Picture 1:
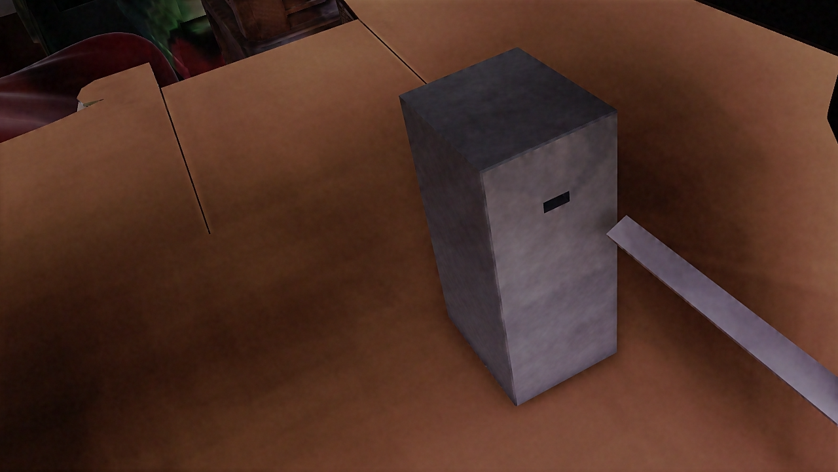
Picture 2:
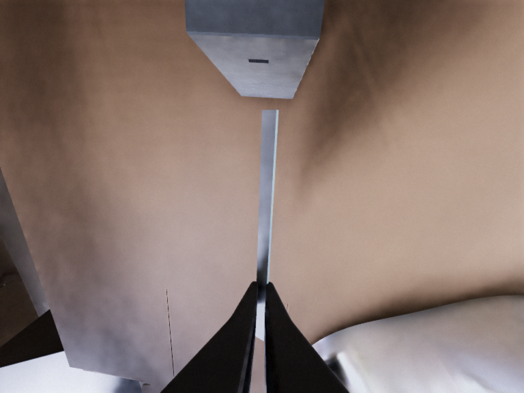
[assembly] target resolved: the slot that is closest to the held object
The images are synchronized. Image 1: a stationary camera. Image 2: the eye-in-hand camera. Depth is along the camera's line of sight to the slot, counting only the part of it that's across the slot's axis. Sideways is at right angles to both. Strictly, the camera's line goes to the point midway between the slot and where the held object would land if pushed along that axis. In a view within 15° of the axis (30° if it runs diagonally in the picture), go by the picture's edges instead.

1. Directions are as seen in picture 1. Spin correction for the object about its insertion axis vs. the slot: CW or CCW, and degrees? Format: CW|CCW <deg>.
CW 25

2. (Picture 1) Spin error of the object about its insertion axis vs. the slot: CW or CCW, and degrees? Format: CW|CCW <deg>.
CCW 25

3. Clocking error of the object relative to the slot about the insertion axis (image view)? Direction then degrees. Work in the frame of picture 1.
CCW 25 deg

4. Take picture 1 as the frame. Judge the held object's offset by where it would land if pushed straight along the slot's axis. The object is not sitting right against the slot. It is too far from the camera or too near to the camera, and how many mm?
Too far from the camera, by 2.8 mm.

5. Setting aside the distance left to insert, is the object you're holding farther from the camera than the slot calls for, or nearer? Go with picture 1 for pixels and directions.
Farther

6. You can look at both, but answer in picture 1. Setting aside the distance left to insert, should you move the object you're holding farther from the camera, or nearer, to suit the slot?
Nearer

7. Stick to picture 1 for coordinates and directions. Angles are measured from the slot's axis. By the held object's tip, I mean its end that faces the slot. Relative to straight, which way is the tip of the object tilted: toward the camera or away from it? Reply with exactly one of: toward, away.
toward

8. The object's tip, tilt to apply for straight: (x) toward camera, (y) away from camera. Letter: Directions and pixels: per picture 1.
y

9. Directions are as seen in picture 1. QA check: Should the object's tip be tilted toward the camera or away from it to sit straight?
The tip should be tilted 2° away from the camera.

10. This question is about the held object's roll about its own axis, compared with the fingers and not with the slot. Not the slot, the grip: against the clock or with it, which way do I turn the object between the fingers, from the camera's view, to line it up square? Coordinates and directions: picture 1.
with

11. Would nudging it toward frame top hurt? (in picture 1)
Yes

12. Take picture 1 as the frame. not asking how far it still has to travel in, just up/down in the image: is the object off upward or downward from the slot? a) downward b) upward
b

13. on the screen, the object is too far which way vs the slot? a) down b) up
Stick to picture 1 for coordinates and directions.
b
